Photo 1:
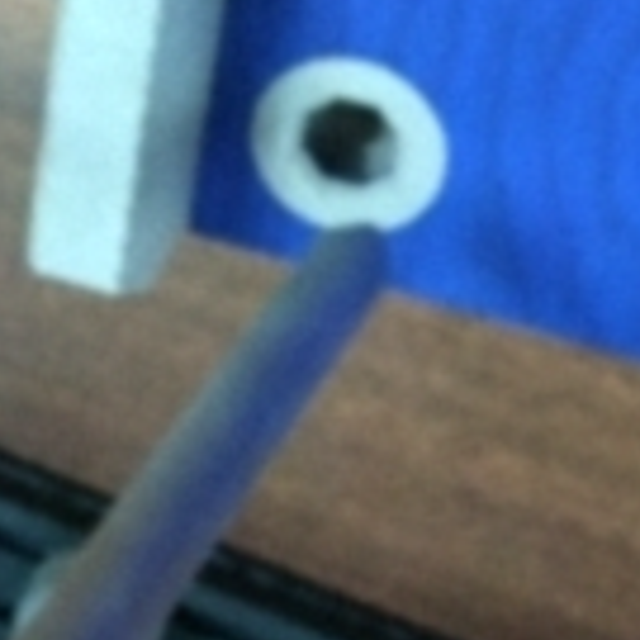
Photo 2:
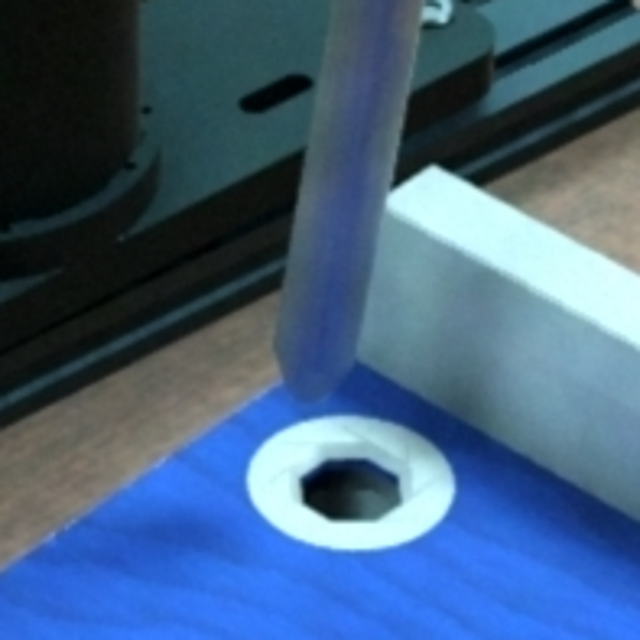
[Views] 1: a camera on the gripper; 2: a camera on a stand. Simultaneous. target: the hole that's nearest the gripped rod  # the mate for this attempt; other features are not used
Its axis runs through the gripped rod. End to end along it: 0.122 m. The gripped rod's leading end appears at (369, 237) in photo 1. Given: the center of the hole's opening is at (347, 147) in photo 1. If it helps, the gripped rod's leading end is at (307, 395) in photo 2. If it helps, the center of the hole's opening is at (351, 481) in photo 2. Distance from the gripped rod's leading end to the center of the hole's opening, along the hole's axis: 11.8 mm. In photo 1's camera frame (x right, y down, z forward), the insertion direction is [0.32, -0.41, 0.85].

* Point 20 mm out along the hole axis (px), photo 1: (296, 257)
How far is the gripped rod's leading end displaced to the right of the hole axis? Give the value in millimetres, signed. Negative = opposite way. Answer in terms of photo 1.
+5
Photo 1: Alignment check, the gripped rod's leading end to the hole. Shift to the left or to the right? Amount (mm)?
Left, 5 mm
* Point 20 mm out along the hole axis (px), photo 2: (361, 300)
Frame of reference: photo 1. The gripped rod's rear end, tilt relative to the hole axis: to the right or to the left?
Left
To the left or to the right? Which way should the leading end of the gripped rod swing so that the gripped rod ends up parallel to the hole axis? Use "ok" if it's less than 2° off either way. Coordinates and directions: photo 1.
Left
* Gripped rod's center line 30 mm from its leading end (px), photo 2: (361, 99)
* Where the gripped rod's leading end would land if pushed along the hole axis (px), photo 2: (302, 500)
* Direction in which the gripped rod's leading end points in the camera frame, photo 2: [-0.15, 0.80, 0.58]
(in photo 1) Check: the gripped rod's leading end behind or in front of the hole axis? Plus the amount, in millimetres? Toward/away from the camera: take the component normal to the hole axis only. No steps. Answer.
Behind, 1 mm
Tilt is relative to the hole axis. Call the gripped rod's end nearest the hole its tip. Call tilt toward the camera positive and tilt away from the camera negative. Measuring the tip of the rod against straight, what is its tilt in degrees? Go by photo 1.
-2°
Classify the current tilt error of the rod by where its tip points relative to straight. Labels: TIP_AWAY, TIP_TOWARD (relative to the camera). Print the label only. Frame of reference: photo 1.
TIP_AWAY
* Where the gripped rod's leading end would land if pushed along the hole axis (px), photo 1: (396, 173)
